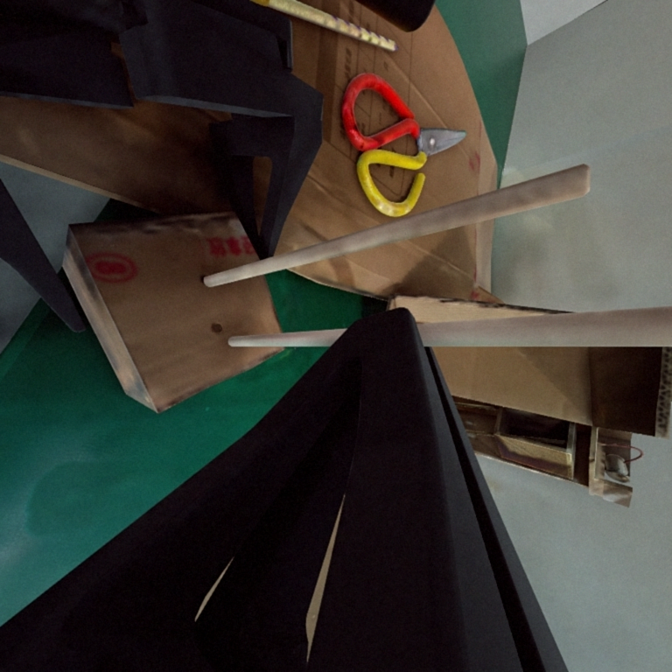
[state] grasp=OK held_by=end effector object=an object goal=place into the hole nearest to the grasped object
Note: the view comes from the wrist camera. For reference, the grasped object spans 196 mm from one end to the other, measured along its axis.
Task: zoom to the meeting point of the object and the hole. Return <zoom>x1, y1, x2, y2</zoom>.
<zoom>190, 290, 290, 390</zoom>
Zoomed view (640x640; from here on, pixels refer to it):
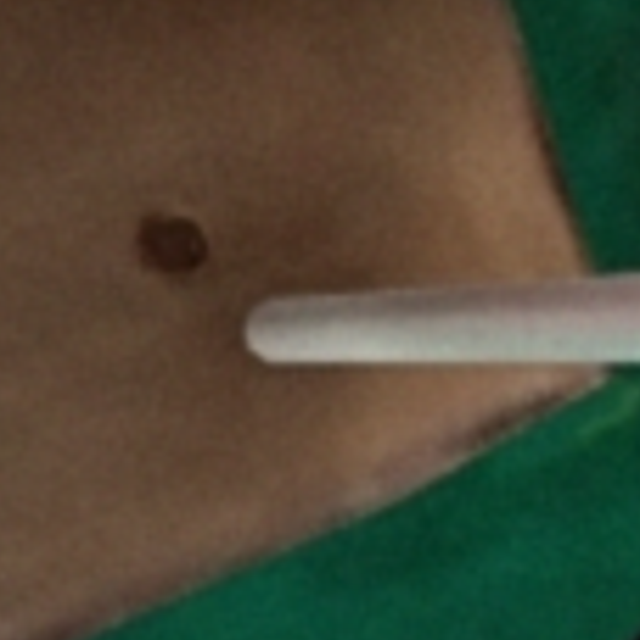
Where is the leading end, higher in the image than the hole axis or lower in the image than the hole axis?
lower
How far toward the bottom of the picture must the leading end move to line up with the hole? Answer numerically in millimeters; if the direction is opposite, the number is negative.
-6
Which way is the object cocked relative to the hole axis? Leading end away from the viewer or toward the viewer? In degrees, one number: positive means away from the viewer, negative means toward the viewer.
5
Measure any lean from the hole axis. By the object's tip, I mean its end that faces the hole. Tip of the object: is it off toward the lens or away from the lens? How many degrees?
Away from the lens, 5°
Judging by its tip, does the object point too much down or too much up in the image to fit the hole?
down
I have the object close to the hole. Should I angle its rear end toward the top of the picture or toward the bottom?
Bottom
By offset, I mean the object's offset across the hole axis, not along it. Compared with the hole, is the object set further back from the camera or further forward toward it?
Further back
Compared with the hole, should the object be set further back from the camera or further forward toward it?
Further forward
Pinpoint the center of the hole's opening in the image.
(177, 245)
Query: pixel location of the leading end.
(273, 330)
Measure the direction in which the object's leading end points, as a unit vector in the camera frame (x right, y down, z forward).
[-0.64, 0.03, 0.76]
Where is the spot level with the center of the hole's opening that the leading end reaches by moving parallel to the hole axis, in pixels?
(255, 328)
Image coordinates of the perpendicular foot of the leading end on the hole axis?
(194, 245)
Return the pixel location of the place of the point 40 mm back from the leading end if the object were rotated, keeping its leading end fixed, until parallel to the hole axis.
(566, 349)
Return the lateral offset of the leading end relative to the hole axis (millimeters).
9 mm
